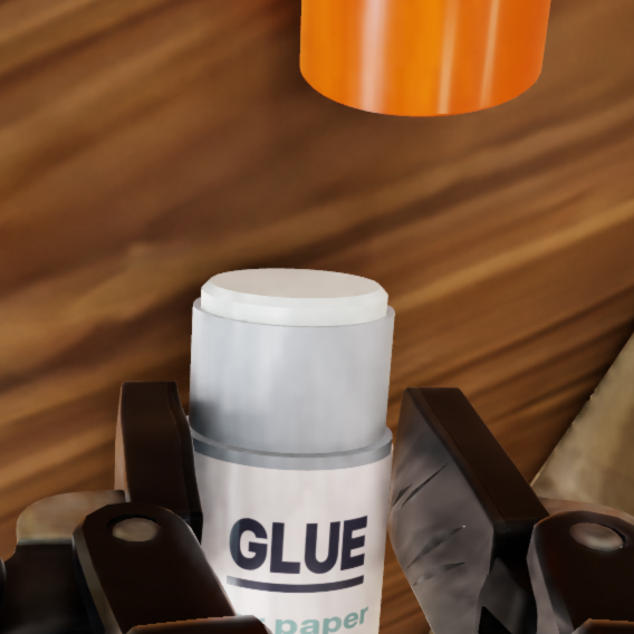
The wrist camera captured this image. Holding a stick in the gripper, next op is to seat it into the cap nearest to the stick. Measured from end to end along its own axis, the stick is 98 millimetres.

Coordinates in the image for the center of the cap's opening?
(419, 64)

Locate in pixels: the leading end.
(294, 280)

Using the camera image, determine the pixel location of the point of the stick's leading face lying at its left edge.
(201, 276)

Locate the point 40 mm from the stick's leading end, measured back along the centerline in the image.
(277, 586)

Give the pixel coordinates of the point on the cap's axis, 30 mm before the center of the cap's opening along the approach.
(402, 283)

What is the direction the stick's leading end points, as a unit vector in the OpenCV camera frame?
[0.01, -0.96, -0.27]

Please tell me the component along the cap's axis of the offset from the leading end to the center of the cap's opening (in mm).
22.7 mm

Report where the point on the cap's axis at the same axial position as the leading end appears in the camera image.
(406, 234)

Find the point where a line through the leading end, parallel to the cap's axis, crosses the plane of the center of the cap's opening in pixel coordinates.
(297, 107)

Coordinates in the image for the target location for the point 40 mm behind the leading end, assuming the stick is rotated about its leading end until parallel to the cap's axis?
(290, 523)

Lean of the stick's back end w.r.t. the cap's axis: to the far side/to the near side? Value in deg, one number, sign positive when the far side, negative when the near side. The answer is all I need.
-22.8

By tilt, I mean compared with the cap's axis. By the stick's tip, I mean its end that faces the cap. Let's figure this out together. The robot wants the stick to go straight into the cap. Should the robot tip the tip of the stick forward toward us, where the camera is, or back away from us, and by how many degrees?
Forward toward us, 22.8 degrees.

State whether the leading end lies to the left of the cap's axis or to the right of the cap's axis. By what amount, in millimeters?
Left, 13.3 mm

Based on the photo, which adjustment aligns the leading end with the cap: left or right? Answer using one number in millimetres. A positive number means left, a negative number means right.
-13.3

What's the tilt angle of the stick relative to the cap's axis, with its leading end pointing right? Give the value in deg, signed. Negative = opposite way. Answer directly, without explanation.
1.0

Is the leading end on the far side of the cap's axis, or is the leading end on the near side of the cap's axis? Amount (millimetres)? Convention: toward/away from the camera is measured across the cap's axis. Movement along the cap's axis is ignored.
Near side, 11.5 mm

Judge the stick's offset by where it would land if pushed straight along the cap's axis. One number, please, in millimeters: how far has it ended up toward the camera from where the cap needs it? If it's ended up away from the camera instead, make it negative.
+11.5 mm
